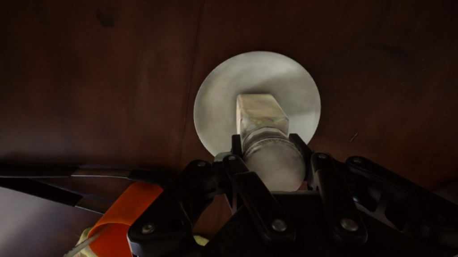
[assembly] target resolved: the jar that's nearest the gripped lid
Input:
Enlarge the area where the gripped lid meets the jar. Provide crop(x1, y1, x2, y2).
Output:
crop(220, 90, 330, 200)
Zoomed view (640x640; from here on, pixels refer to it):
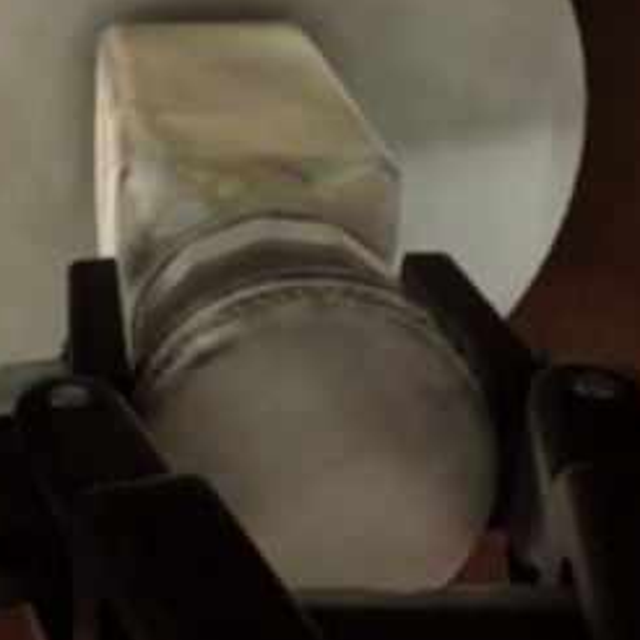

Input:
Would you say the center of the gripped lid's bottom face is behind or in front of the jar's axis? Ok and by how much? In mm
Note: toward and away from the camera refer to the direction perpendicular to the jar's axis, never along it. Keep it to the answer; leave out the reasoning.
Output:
0.3 mm behind

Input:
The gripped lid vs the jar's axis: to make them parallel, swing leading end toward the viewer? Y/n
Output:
Yes

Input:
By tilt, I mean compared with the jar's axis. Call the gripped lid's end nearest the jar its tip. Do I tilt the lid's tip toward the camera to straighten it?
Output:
Yes.

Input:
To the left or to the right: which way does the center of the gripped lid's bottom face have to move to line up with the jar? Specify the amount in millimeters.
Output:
0.3 mm right
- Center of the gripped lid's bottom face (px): (297,441)
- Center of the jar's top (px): (276,367)
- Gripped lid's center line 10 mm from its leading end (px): (314,479)
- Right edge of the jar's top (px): (418,326)
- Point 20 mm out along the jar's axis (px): (305,457)
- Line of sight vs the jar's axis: 33°
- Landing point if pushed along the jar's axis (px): (275,370)
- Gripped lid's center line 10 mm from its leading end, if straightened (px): (313,493)
